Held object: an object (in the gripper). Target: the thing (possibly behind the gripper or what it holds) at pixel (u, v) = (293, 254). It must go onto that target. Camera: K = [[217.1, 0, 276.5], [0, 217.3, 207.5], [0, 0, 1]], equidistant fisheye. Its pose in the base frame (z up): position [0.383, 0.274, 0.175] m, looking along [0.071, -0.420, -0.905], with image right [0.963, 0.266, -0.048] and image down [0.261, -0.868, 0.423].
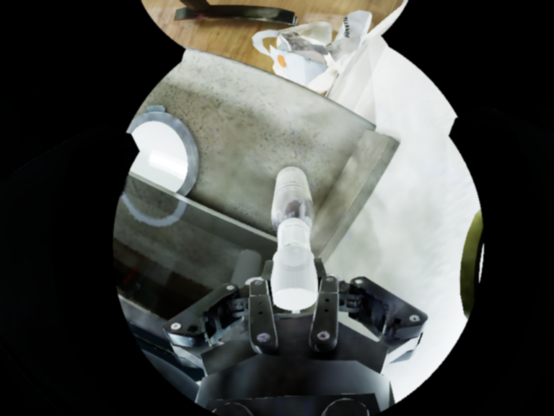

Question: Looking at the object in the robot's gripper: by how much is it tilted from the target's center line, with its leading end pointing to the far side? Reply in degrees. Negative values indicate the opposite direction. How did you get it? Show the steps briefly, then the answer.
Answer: If it were straight, the object would be seen about 39° from end-on
It's seen about 49° from end-on
Its rear end leans 49 - 39 = 10° to the far side, so its leading end points to the near side
So: -10

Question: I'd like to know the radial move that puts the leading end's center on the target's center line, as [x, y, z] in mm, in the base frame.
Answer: [-0.1, 1.7, 0.0]

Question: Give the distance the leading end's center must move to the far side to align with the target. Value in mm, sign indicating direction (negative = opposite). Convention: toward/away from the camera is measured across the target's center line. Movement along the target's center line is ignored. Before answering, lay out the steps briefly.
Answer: Leading end at [293, 260], target at [293, 254]
Gap along the axis ≈ 6.6 mm
Pushed straight on, it lands at [293, 255]
Its miss has a component of 1.5 px to the far side
Scale that way ≈ 0.89 px/mm
Offset = 1.5 / 0.89 = 1.7 mm
So: -1.7

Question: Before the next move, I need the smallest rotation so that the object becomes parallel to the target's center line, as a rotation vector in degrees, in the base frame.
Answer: [-9, -4, 0]

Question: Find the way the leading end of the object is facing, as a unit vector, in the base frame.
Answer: [-0.06, 0.16, -0.99]

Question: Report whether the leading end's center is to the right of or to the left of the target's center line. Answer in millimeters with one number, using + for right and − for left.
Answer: -0.5
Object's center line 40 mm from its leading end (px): [294, 299]
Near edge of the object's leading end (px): [293, 245]
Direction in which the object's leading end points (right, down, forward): [0.03, -0.57, 0.82]
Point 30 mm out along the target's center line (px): [294, 277]
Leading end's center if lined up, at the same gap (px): [294, 258]
